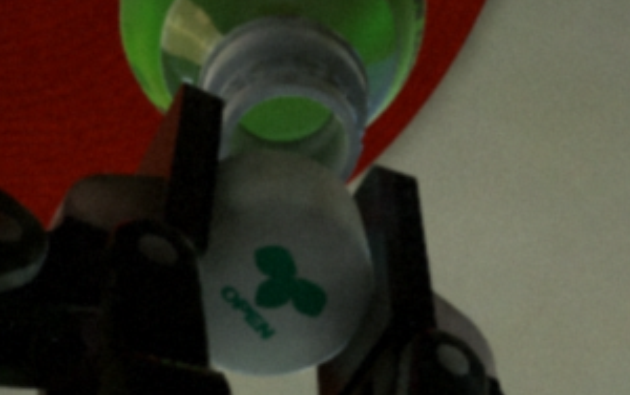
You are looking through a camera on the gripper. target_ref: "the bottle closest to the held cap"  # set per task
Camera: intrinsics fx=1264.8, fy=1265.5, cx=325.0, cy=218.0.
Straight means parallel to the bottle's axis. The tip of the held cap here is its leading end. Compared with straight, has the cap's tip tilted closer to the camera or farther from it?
Farther from the camera.

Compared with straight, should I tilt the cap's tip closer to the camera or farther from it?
Closer to the camera.

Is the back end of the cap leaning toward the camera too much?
Yes

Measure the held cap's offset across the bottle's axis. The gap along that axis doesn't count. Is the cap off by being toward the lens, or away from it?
Toward the lens, 4 mm.

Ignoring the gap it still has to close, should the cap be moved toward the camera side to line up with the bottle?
No

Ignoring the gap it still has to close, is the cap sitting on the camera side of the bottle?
Yes

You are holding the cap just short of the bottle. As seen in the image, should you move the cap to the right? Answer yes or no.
Yes

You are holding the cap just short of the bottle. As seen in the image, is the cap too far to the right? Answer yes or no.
No

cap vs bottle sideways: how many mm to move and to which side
6 mm, right
